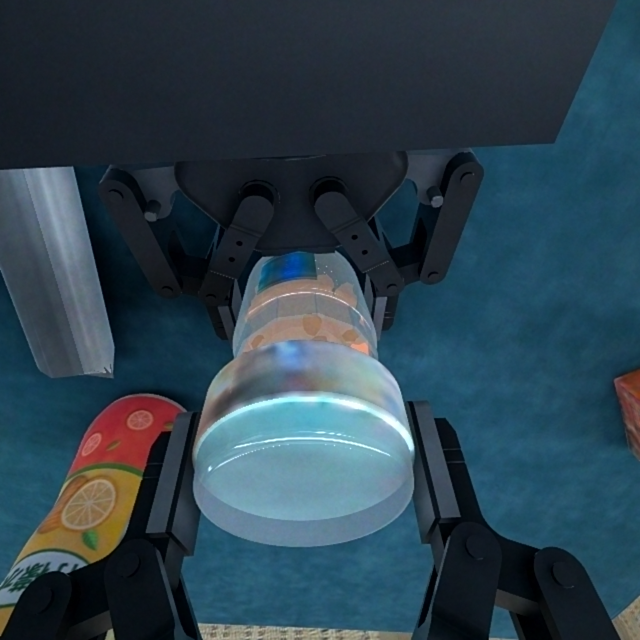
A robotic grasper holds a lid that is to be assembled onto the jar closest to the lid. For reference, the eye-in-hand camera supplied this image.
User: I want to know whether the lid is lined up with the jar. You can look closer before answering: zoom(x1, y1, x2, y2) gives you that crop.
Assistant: zoom(140, 220, 470, 550)
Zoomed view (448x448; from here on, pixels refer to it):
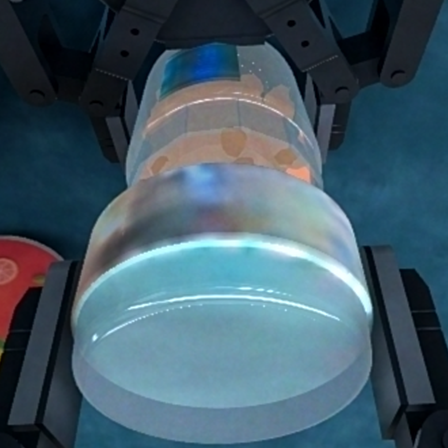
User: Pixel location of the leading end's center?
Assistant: [223, 260]
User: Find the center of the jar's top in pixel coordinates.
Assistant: [225, 216]
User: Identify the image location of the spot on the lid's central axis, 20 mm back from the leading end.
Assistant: [223, 330]
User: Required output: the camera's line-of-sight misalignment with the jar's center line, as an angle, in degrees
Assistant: 38
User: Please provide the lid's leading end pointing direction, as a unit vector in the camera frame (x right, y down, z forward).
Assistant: [-0.03, -0.62, 0.79]
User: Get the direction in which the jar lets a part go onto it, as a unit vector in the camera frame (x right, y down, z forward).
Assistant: [-0.05, -0.49, 0.87]
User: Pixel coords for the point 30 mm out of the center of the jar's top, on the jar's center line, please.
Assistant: [227, 290]
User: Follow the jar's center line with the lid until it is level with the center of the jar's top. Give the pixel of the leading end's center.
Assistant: [222, 205]
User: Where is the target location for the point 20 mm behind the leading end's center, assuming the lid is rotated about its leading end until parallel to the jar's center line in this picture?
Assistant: [224, 322]
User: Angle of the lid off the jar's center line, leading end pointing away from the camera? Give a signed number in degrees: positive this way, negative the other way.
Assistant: -9
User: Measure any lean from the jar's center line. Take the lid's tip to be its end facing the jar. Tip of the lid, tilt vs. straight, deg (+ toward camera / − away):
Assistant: 9°
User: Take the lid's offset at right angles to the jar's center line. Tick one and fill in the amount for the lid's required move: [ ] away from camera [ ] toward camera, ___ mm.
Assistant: Away from camera, 4 mm
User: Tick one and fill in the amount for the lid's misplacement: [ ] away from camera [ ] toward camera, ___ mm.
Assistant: Toward camera, 4 mm
